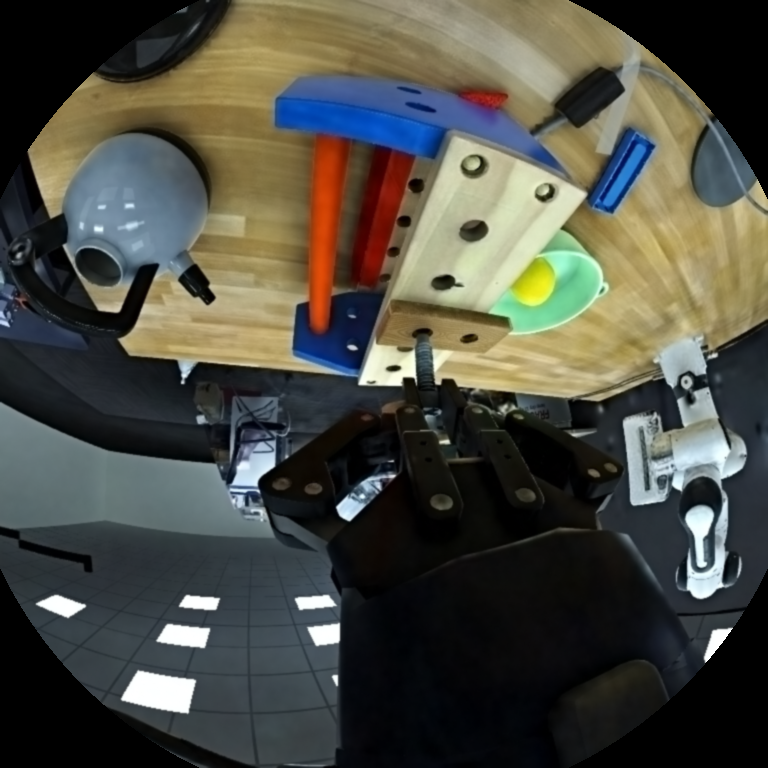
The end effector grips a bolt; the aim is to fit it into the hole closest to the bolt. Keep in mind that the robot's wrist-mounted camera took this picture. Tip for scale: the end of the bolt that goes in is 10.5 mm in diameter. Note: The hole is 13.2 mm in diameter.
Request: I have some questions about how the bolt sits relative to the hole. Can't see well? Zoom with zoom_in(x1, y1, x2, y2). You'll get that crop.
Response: zoom_in(370, 300, 470, 400)
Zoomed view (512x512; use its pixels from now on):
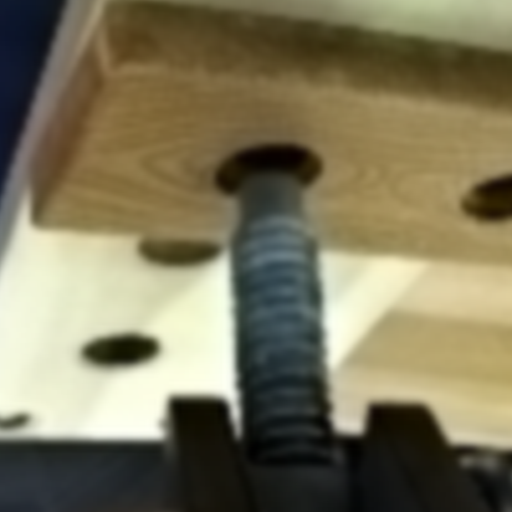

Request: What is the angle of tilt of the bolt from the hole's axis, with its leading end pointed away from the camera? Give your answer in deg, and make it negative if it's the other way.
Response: 5

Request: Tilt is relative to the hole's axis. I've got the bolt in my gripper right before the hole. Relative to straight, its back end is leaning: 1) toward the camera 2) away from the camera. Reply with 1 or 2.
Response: 1

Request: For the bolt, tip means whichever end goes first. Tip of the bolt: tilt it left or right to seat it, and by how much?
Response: Left by 3°

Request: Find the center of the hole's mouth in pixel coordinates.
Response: (268, 172)

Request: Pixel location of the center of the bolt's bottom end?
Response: (269, 187)

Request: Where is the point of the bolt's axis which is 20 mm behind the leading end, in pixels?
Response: (279, 324)

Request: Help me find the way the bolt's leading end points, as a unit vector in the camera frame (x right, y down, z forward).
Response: [0.01, -0.91, 0.42]

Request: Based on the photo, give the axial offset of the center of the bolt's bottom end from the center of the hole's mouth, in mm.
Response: 2

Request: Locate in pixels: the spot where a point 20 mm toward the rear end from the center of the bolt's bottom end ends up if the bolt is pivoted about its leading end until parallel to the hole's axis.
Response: (289, 329)

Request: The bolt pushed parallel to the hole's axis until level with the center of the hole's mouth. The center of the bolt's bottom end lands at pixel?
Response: (267, 172)
